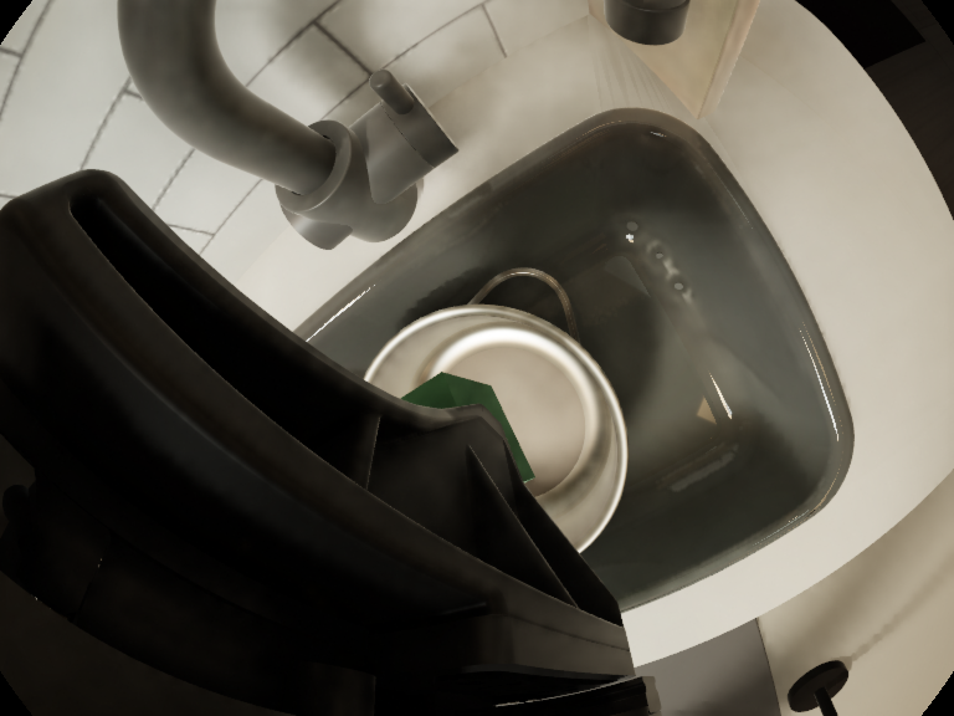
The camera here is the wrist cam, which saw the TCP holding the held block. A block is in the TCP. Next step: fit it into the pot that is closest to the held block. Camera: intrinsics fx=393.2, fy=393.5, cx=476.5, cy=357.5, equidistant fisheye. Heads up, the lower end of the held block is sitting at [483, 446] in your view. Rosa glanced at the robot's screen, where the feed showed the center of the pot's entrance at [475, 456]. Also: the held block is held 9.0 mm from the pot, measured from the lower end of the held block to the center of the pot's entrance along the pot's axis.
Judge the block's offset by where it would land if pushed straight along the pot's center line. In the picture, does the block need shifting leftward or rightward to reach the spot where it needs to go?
It needs shifting leftward.

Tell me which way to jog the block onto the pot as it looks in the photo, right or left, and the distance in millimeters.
Left, 6 millimeters

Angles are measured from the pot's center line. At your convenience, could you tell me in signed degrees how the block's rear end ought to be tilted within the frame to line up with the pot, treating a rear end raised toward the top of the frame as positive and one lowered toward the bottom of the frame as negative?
-13°

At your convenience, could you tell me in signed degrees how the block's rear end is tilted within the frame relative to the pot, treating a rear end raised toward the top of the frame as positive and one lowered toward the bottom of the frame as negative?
+13°

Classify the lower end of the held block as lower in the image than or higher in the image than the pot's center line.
higher

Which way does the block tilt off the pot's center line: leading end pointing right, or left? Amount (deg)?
8° right
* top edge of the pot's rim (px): [475, 311]
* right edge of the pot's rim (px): [621, 466]
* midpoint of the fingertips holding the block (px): [449, 434]
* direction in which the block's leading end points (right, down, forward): [0.43, 0.17, 0.89]
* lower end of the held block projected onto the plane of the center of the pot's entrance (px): [490, 439]
